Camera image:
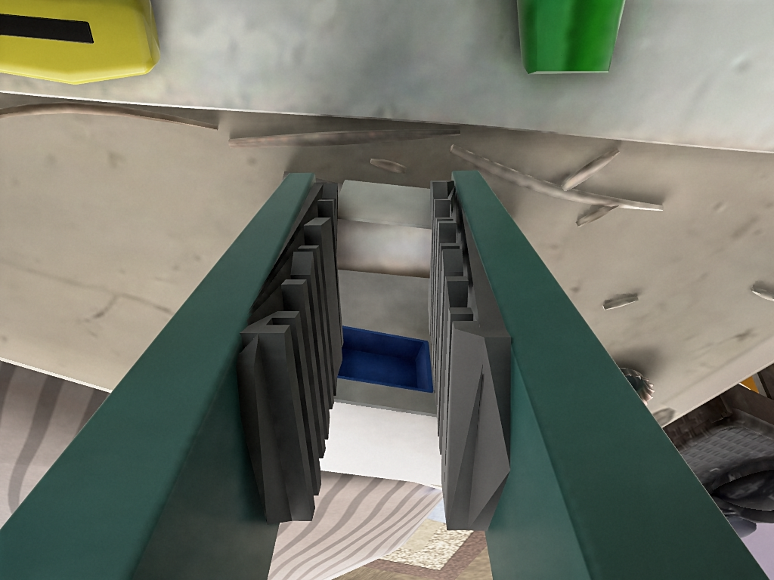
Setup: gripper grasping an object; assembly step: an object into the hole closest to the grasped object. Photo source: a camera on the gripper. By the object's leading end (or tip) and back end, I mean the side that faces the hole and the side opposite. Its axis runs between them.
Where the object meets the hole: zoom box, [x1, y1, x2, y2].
[260, 170, 550, 460]
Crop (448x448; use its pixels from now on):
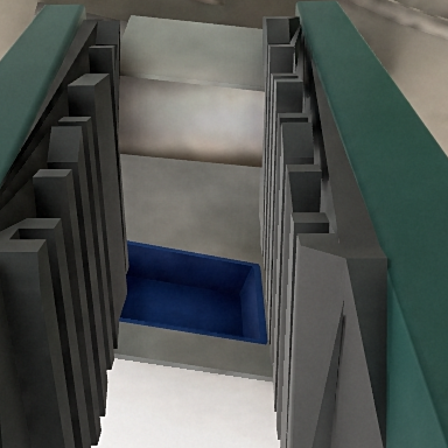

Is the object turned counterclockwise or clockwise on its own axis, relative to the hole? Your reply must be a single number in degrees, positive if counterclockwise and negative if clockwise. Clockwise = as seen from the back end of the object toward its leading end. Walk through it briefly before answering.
Across its leading end, its midline runs from (115, 121) to (282, 137)
Matched to the hole, that would run from (114, 129) to (282, 129)
So it's rolled about 8° clockwise
Final answer: -8

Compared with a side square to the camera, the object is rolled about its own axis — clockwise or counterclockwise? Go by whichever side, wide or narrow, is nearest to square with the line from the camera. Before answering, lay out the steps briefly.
Across its leading end, its midline runs from (115, 121) to (282, 137)
Square to the camera, that would run from (114, 128) to (282, 130)
So it's rolled about 7° clockwise
Final answer: Clockwise

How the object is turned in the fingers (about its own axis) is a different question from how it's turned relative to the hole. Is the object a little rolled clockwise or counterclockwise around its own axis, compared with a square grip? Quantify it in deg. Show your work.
Across its leading end, its midline runs from (115, 121) to (282, 137)
Square in the fingers, that would run from (114, 128) to (282, 130)
So it's rolled about 8° clockwise
Final answer: 8° clockwise

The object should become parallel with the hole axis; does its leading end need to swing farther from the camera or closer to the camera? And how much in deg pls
5° closer

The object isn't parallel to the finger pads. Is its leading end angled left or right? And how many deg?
2° left
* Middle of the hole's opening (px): (184, 289)
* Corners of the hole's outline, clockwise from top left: (112, 241), (253, 266), (260, 339), (105, 315)
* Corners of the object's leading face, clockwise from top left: (125, 92), (285, 106), (279, 170), (104, 153)
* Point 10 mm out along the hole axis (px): (204, 236)

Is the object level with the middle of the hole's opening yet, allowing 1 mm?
No
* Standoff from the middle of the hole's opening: 25.6 mm
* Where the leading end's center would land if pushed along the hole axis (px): (146, 281)
